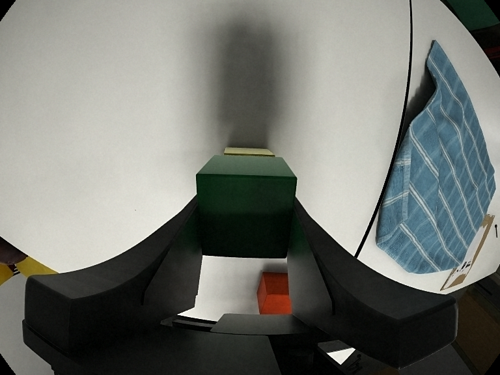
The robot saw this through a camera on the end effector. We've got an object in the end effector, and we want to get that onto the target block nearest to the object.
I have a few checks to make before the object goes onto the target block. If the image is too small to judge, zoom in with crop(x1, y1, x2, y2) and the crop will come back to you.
crop(170, 100, 310, 240)
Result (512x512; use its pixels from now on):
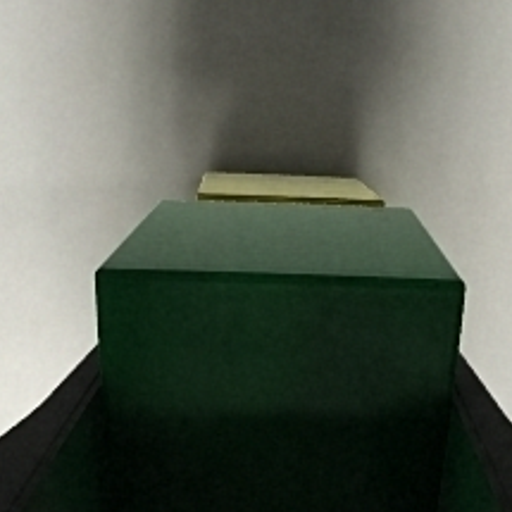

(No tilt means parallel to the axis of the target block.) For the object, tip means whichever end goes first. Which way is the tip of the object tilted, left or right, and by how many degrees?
Right, 5 degrees

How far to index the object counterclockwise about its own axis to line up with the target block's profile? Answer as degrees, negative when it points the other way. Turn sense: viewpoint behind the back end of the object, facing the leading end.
-1

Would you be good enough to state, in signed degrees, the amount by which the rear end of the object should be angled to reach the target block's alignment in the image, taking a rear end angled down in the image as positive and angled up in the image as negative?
-2°

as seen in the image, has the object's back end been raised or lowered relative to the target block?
it's been lowered.

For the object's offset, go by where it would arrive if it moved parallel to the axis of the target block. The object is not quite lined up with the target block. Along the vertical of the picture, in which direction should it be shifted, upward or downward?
Downward

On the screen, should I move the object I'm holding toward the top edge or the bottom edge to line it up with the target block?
bottom

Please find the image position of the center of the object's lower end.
[282, 323]

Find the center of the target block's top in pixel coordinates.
[287, 289]

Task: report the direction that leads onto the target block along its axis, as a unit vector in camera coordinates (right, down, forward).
[-0.07, -0.30, 0.95]

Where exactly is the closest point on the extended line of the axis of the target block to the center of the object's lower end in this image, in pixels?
[302, 351]

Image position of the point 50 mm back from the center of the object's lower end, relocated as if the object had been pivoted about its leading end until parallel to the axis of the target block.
[302, 431]

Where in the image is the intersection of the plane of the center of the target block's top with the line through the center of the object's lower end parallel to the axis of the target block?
[271, 266]
